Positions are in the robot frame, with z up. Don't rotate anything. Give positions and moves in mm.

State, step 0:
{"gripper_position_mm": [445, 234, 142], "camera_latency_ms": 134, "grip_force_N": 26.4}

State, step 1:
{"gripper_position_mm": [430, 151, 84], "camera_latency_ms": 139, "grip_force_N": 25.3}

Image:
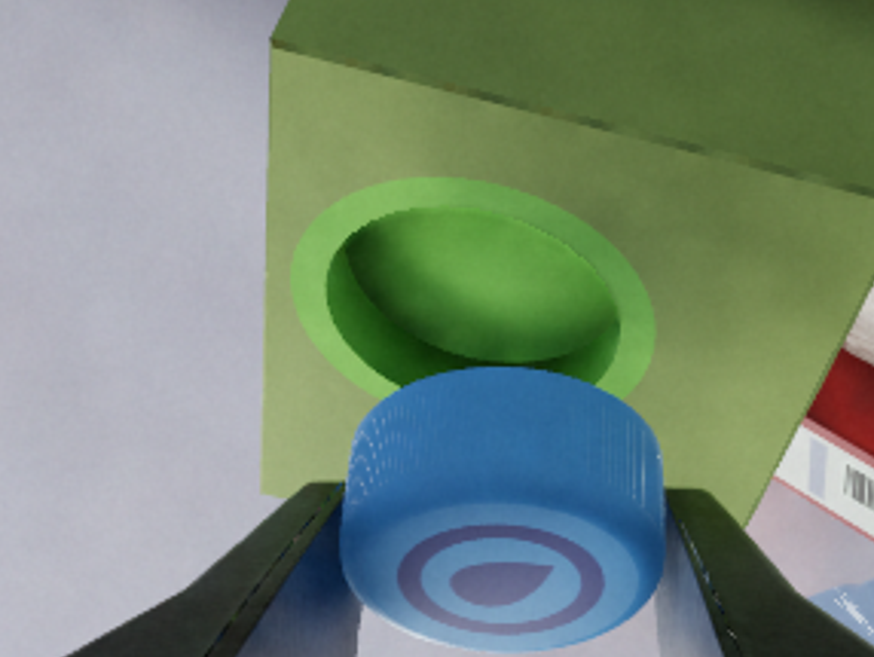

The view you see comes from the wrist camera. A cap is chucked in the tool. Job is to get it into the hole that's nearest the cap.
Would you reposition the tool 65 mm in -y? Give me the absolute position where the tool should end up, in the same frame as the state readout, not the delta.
[430, 86, 84]
